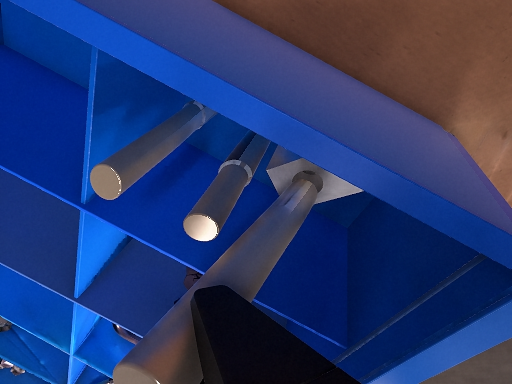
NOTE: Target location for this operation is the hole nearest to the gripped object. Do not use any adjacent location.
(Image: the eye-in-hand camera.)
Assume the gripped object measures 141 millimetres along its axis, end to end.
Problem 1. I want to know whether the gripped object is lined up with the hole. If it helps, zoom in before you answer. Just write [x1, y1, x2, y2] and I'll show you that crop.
[250, 140, 400, 290]
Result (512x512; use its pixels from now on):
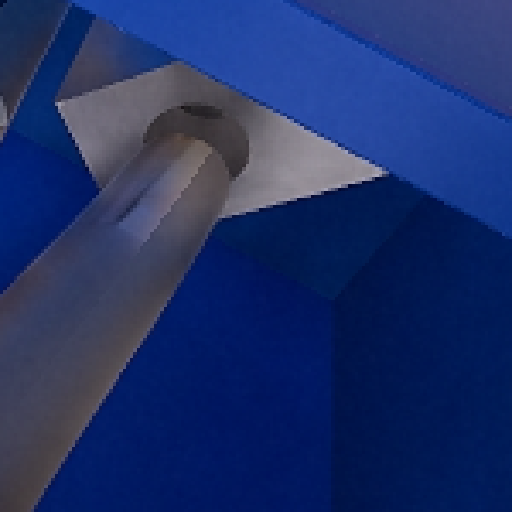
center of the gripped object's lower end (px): (182, 176)
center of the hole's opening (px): (196, 148)
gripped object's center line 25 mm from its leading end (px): (142, 227)
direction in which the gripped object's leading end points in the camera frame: [0.40, -0.33, 0.86]
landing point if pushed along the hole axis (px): (189, 146)
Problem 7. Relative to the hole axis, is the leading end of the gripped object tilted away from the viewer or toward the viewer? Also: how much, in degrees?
9 degrees away
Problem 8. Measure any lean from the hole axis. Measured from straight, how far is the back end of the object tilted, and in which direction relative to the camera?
9°, toward the camera
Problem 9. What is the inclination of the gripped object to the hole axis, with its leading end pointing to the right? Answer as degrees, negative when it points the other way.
10
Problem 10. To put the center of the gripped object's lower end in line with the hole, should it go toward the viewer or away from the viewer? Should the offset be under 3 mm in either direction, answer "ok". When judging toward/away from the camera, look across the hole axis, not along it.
ok
